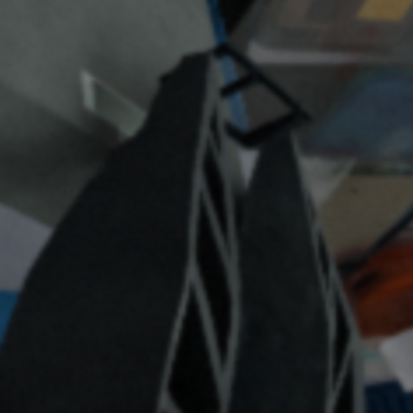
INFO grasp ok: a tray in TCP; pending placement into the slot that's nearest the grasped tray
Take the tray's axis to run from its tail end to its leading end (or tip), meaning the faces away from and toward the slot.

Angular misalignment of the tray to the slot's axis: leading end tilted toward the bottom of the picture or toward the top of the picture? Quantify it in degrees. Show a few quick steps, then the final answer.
Leading end at [204, 117]
10 mm back along its center line: [253, 94]
If it were straight, that would be at [253, 92]
The difference has a component of 1.6 px toward the bottom of the picture
At about 5.94 px/mm, that's 1.6 / 5.94 = 0.3 mm
Its tail end leans asin(0.3 / 10) = 2° that way, so its leading end points toward the top of the picture
So: 2° up

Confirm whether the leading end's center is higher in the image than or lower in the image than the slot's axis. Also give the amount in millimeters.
0.2 mm higher

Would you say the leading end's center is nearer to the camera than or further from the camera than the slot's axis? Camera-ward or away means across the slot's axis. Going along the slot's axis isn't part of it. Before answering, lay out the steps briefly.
Leading end at [204, 117], slot at [162, 140]
Gap along the axis ≈ 5.6 mm
Pushed straight in, it lands at [178, 131]
Its miss has a component of 18.5 px further from the camera
Scale that way ≈ 2.48 px/mm
Offset = 18.5 / 2.48 = 7.5 mm
So: Further

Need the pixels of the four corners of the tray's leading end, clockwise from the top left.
[153, 80], [246, 143], [247, 149], [154, 86]

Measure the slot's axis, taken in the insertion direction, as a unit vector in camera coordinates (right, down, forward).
[-0.80, 0.41, 0.43]

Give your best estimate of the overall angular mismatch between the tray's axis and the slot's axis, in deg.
2
